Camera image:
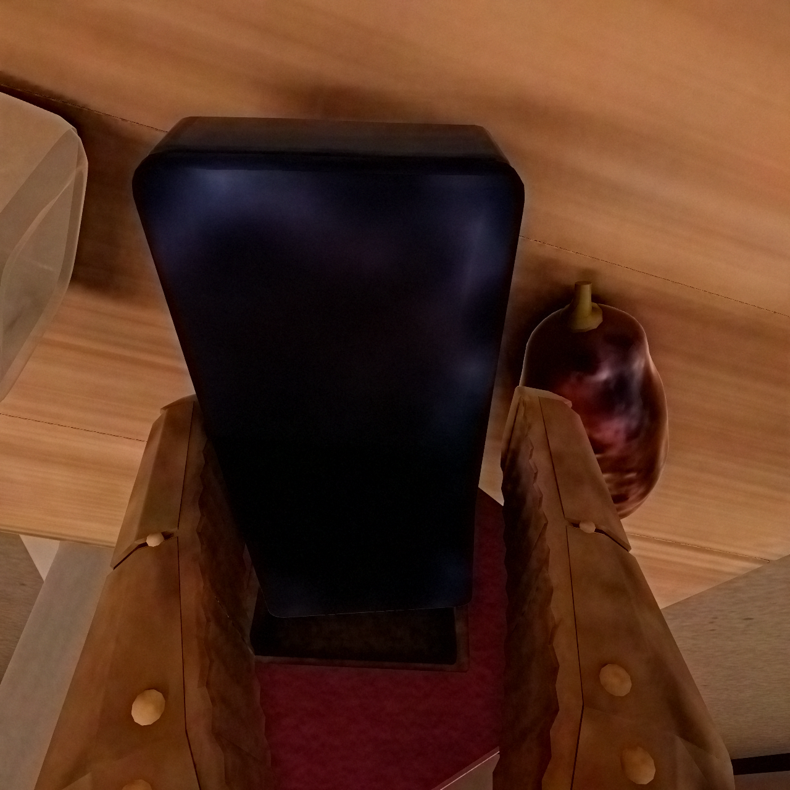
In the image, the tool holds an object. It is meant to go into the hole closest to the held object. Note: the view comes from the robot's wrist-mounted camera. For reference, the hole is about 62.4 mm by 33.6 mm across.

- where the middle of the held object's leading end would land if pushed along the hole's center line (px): x=371, y=581
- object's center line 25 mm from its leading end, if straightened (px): x=368, y=536
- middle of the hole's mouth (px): x=355, y=602

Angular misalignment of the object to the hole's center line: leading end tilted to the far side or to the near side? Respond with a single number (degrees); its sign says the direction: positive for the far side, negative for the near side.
-13.2

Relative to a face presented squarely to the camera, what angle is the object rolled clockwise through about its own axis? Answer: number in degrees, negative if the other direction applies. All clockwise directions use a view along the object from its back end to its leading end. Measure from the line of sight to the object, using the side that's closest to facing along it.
2.2
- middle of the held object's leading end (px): x=370, y=570

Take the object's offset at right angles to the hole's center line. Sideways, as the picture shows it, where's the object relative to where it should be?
Too far right

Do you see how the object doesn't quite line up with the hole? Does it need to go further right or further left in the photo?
It needs to go further left.
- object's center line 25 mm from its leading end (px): x=366, y=518

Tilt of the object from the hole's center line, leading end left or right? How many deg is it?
0.0 degrees

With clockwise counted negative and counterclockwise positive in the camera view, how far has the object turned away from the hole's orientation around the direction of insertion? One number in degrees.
+5.6°

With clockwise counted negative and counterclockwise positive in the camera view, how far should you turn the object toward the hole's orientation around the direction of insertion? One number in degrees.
-5.6°
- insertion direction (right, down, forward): [-0.01, 0.61, 0.79]
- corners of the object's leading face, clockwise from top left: x=282, y=536, x=455, y=526, x=469, y=608, x=273, y=620
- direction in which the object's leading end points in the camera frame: [0.02, 0.77, 0.63]

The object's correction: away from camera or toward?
Toward the camera.

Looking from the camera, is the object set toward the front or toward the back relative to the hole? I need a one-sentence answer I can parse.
It is set toward the back.
